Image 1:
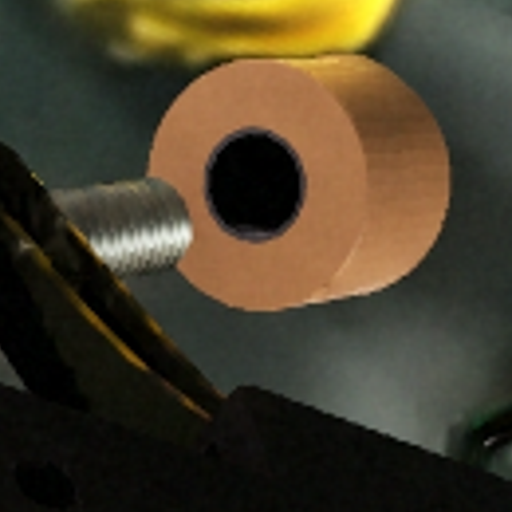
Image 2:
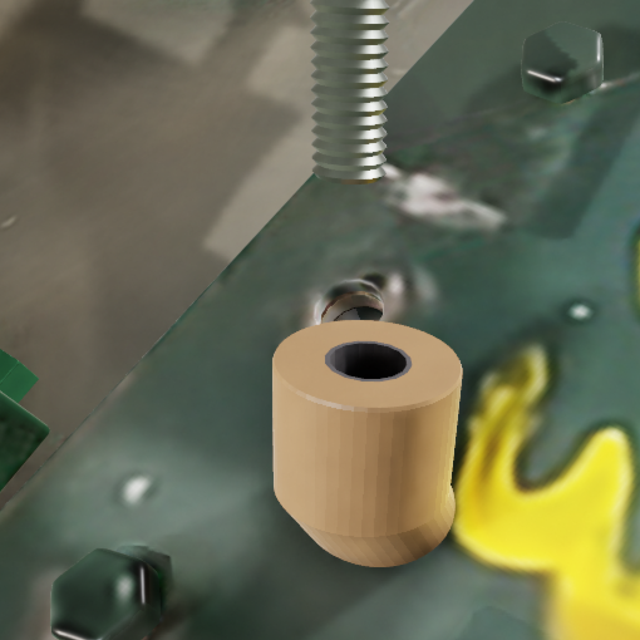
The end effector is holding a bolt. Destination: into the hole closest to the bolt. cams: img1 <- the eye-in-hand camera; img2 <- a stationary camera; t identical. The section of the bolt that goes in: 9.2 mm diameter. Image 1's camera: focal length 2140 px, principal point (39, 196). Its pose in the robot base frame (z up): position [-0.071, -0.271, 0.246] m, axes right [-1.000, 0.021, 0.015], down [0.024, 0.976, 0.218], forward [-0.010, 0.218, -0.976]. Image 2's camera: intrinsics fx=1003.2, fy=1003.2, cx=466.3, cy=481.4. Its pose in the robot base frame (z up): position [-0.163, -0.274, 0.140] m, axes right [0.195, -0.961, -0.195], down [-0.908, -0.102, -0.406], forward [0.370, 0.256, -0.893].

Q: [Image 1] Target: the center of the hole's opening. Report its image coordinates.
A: (253, 185)
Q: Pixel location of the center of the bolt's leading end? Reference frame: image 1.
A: (156, 224)
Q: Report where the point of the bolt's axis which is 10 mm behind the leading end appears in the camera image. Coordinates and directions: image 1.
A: (94, 235)
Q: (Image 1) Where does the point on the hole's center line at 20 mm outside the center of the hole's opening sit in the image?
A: (160, 192)
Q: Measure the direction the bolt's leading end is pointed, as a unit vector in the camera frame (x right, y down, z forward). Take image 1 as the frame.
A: [0.62, -0.09, 0.78]
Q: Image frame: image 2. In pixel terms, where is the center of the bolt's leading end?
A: (349, 177)
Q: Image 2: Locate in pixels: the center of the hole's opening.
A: (368, 360)
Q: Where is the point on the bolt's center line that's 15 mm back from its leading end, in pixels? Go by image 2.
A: (349, 48)
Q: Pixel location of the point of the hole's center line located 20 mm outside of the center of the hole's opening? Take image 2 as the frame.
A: (375, 226)
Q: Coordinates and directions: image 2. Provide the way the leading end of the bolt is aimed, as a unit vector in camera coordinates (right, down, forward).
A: [-0.06, 0.87, 0.48]
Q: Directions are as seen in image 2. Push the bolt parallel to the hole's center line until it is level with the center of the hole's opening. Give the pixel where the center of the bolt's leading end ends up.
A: (342, 368)
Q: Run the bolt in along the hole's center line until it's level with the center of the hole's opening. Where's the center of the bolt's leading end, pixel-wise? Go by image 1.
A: (284, 211)
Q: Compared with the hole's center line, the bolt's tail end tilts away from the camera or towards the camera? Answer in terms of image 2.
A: Away
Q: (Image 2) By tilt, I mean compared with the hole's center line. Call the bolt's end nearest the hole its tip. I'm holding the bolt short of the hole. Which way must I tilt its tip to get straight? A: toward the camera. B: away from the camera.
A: B
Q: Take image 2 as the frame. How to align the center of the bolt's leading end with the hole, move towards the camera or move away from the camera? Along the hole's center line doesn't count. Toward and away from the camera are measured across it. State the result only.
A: Away
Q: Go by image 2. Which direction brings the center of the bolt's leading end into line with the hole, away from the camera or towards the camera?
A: Away
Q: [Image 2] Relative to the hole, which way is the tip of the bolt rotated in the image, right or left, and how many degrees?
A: Right, 2 degrees
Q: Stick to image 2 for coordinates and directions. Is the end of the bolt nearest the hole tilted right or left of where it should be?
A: right
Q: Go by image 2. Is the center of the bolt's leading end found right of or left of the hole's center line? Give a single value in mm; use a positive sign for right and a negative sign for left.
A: -4
